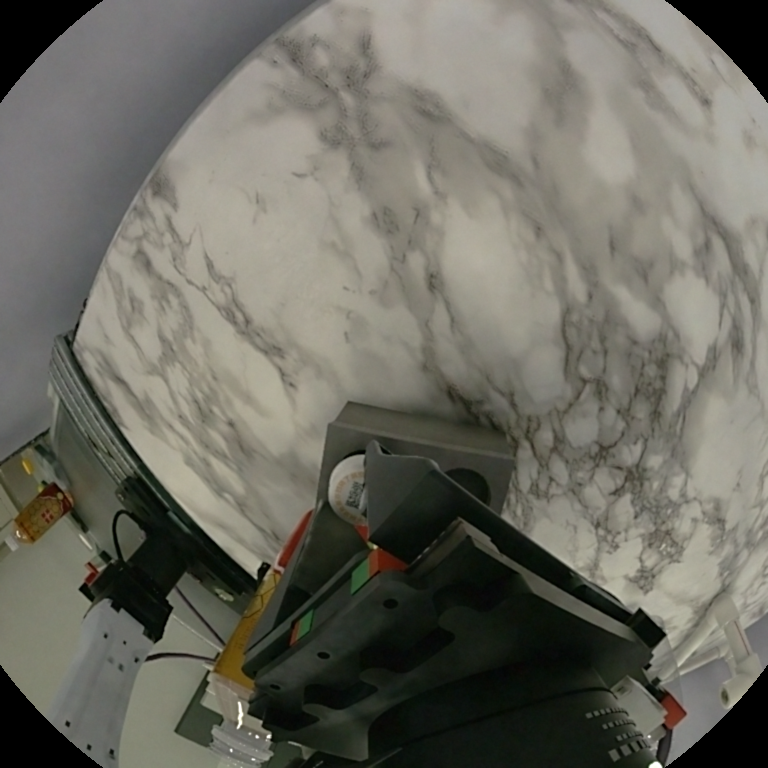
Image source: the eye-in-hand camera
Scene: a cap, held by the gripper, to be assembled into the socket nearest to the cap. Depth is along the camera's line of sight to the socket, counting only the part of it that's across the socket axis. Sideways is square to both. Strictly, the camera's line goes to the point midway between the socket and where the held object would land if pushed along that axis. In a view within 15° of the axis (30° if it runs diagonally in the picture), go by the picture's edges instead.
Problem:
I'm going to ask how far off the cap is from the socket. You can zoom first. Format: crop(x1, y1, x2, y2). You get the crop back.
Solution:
crop(310, 420, 420, 530)
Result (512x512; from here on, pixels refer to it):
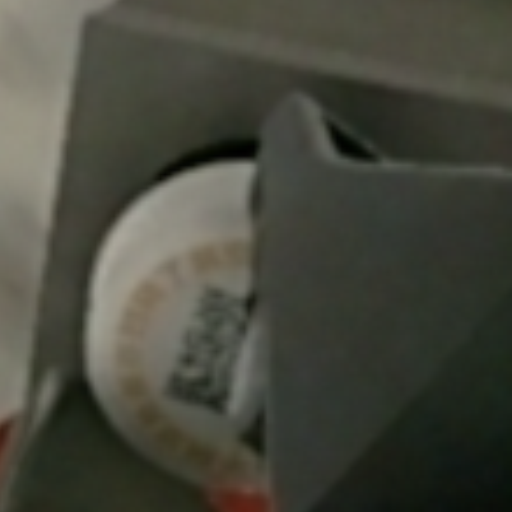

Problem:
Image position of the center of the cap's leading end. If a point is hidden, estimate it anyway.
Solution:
(247, 307)

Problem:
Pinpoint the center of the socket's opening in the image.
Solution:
(260, 285)

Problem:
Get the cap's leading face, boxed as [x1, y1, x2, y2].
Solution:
[93, 161, 401, 441]

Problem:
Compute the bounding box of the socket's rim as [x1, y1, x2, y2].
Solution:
[114, 138, 412, 425]

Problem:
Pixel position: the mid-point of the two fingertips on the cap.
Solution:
(272, 341)

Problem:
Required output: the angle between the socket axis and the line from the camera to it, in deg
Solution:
20°

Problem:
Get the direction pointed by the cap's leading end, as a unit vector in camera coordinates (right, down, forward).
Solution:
[-0.05, -0.10, 0.99]

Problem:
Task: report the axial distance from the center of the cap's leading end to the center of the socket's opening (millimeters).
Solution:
6 mm

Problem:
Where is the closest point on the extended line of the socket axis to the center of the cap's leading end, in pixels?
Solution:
(249, 303)

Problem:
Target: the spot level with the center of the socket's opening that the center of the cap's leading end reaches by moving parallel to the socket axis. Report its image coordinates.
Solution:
(258, 289)

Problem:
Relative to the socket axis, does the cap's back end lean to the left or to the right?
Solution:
right

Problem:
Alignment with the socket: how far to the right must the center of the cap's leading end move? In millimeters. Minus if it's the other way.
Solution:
0
